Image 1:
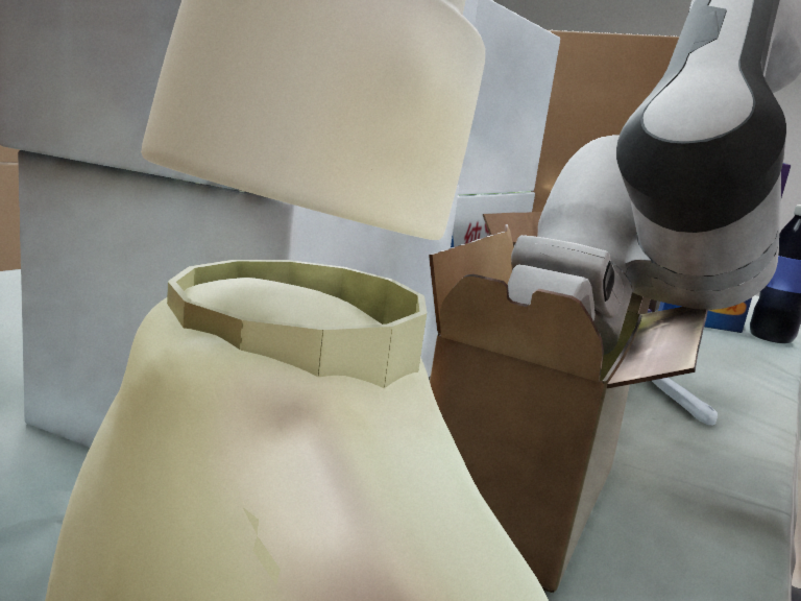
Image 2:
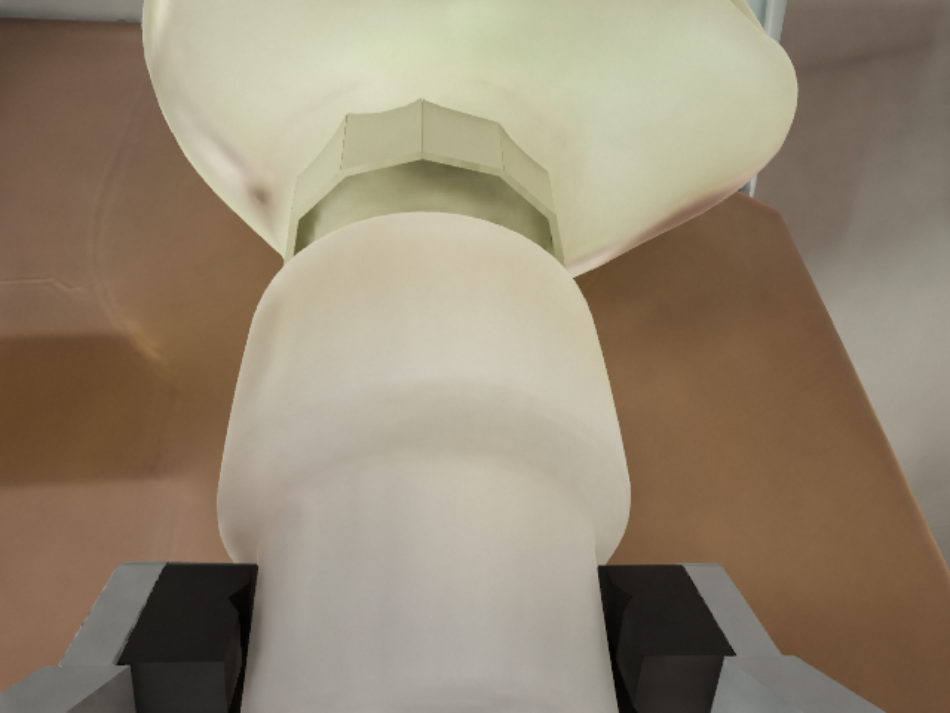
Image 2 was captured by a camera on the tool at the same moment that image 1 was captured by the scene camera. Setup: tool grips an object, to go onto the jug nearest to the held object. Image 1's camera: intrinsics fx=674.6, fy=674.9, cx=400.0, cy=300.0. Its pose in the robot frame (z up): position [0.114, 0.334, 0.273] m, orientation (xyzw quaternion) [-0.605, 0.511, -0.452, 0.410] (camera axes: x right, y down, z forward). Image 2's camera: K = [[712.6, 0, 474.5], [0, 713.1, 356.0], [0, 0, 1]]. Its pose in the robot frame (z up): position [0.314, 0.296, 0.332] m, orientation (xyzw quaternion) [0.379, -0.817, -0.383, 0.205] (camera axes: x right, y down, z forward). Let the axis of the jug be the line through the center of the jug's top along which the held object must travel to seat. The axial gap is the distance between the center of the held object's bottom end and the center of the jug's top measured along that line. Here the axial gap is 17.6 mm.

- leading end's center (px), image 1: [296, 201]
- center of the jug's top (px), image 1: [302, 288]
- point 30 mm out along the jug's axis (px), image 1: [317, 137]
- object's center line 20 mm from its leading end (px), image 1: [323, 98]
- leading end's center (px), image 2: [425, 357]
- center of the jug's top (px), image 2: [426, 271]
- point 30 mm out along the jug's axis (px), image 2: [426, 406]
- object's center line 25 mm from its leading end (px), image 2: [427, 469]
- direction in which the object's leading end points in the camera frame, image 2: [-0.06, -0.64, 0.76]
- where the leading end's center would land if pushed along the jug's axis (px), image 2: [425, 284]
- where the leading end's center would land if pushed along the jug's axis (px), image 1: [288, 290]
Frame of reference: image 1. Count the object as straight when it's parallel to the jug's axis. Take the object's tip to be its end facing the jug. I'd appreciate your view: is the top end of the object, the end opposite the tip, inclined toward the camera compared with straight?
No
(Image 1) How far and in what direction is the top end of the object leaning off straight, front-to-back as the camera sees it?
6.4° away from the camera
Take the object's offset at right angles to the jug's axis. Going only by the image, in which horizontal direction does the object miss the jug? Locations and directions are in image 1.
Leftward
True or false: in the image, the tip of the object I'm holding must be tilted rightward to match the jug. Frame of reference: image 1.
True
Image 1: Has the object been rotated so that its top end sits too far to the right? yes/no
yes
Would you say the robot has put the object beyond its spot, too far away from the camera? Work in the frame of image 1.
No
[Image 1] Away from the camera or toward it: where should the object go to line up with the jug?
Away from it
